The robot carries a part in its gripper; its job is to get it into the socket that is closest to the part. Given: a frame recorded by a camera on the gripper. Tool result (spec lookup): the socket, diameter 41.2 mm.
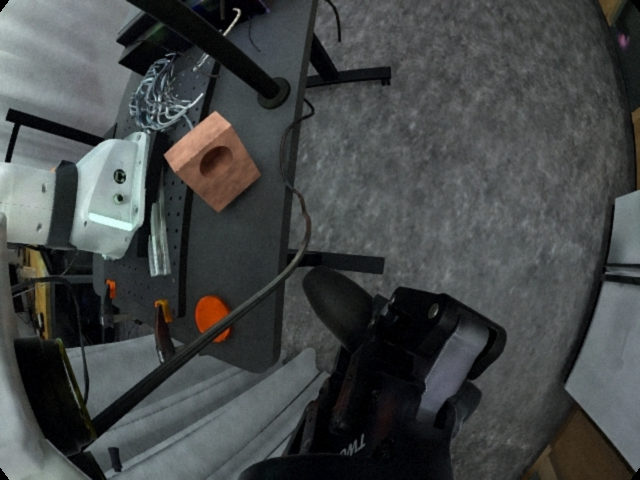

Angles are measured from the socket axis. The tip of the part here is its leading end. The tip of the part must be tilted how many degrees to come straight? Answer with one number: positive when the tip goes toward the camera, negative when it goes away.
+18°
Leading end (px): [314, 277]
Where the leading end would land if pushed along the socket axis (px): [214, 164]
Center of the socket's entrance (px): [216, 162]
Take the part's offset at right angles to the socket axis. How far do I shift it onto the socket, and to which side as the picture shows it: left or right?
3.1 mm to the right
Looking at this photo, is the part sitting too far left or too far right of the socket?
It's sitting too far left.
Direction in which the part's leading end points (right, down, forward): [-0.60, -0.53, 0.60]
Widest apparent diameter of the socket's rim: 38 px
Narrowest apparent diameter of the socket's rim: 27 px
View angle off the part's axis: 57°
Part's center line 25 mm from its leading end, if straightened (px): [335, 300]
